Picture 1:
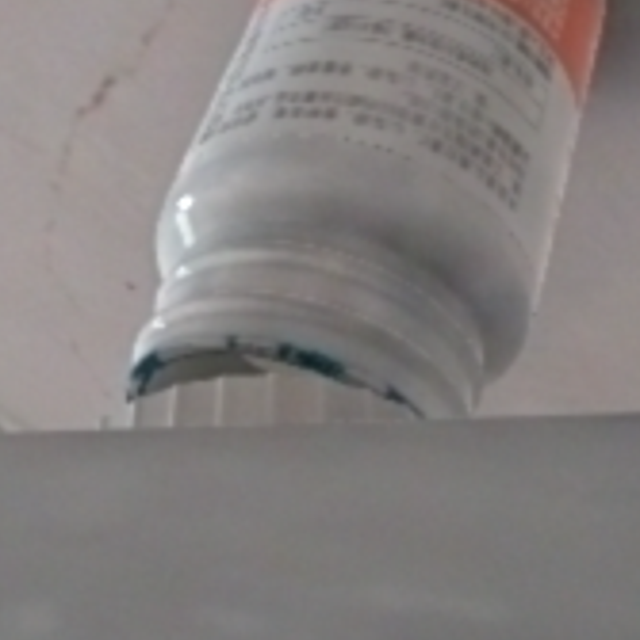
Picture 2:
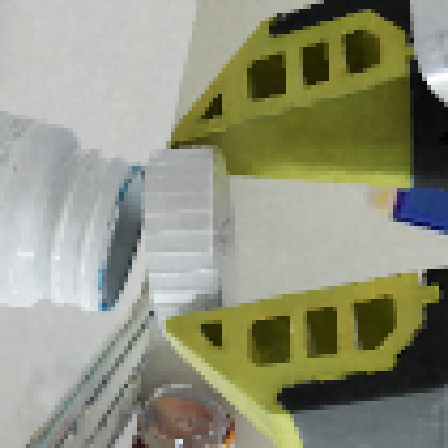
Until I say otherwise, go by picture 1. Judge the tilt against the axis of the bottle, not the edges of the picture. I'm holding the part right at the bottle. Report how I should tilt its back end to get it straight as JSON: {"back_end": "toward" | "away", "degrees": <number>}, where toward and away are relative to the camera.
{"back_end": "away", "degrees": 10.9}
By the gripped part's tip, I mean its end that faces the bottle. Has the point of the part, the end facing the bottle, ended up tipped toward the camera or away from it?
Away from it
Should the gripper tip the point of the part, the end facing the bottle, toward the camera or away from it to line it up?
Toward the camera
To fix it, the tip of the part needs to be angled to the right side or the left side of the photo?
It needs to be angled to the right side.
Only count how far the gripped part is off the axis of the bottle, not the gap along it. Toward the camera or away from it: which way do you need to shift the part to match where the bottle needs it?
Away
